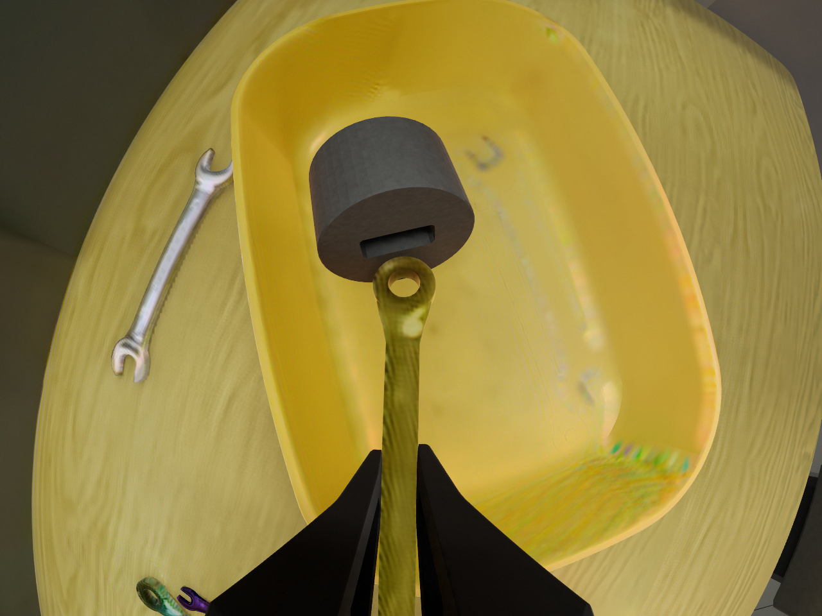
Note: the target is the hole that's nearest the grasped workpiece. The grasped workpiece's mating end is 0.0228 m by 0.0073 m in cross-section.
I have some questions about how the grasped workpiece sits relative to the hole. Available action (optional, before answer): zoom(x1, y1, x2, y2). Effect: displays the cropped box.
zoom(240, 150, 580, 490)
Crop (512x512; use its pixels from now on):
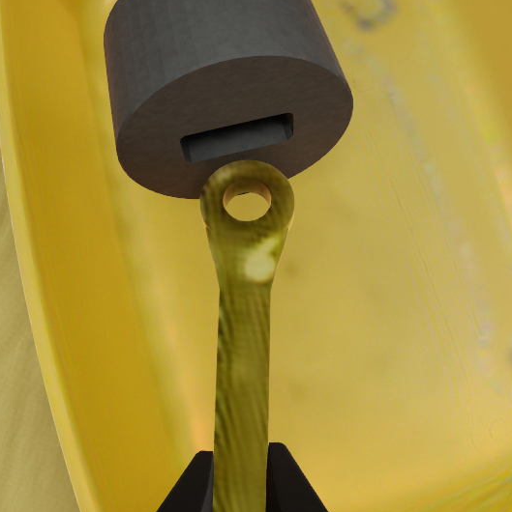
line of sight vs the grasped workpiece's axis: 59 degrees

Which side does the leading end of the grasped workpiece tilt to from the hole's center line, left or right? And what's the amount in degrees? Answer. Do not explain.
right, 14 degrees
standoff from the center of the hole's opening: 4.1 mm
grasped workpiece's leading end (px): x=248, y=165

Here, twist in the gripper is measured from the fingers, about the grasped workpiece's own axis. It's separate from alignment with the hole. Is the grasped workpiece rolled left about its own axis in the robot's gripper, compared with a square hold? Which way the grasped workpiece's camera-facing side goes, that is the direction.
yes
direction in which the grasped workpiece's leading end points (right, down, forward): [0.01, -0.91, 0.40]
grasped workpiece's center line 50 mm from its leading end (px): x=244, y=364
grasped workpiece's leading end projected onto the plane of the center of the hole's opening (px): x=244, y=152
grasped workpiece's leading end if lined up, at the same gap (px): x=242, y=152

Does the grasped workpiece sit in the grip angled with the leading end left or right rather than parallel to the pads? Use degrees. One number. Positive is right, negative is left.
0

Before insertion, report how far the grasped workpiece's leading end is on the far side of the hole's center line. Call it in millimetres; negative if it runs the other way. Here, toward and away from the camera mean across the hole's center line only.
6.9
